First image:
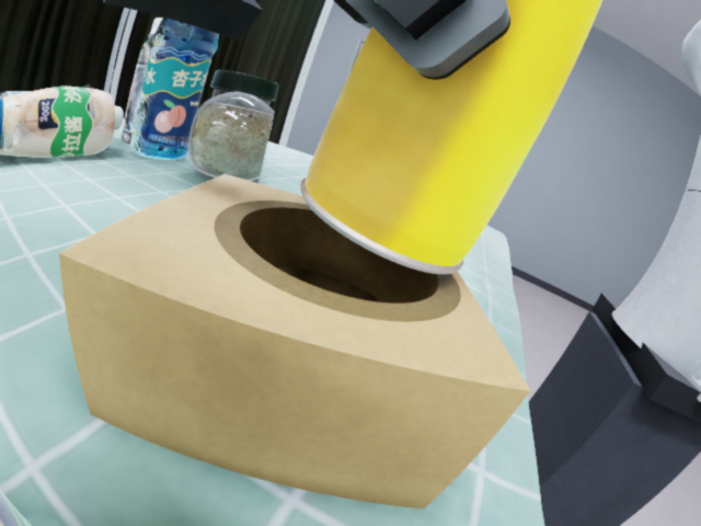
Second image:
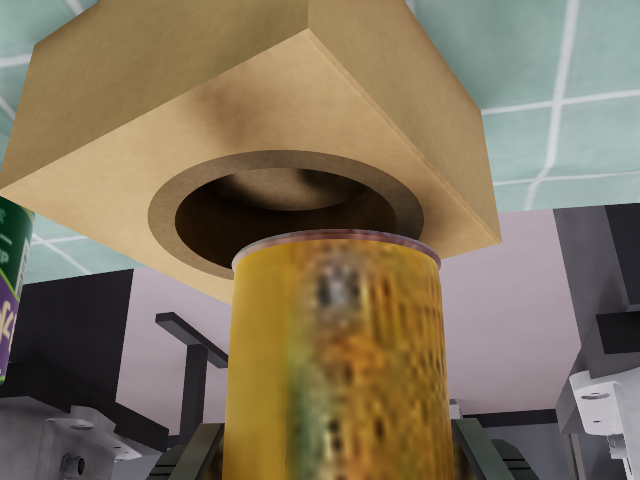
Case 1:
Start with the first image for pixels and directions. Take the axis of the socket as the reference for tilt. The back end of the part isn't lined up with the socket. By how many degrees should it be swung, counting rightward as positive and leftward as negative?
-7°
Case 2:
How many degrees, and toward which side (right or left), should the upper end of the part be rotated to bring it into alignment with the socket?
7° to the left
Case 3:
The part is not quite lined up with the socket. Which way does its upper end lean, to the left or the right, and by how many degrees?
To the right, 7°
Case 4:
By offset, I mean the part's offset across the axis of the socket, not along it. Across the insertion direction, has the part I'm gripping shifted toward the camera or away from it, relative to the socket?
It has shifted away from the camera.
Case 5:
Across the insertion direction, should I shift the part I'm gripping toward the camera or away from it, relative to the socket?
I should shift it toward the camera.
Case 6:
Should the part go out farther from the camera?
No
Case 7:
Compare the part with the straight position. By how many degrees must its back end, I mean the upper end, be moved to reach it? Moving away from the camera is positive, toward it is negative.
+4°
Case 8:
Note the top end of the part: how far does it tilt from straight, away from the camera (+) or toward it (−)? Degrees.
-4°
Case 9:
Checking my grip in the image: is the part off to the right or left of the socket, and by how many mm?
Right, 8.3 mm
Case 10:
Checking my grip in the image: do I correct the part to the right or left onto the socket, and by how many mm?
Left, 8.3 mm
